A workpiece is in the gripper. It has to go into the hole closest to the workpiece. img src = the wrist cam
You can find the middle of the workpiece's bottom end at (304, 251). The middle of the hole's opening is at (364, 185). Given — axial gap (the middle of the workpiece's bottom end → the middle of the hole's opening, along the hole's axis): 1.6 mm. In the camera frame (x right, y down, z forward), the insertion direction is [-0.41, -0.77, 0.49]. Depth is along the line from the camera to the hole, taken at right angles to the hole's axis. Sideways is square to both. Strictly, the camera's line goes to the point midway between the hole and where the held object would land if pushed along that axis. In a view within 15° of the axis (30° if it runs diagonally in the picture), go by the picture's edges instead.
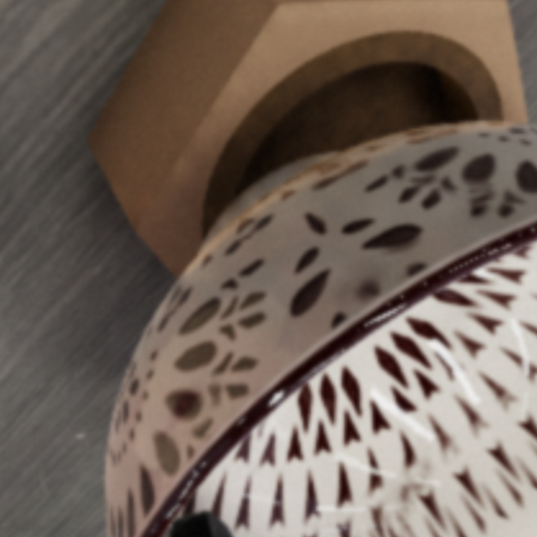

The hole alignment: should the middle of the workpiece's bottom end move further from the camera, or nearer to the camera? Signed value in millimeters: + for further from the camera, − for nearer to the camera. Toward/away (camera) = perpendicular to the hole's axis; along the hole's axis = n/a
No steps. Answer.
-2.7
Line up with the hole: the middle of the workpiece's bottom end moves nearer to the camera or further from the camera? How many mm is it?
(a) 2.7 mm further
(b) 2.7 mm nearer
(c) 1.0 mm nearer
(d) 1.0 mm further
b
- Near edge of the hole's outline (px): (301, 99)
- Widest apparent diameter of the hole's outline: 280 px
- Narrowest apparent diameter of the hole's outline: 185 px
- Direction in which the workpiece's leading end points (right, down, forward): [-0.40, -0.76, 0.52]
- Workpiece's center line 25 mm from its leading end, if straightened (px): (368, 340)
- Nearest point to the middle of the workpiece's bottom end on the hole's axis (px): (368, 190)
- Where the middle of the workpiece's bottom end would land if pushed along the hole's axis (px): (300, 246)
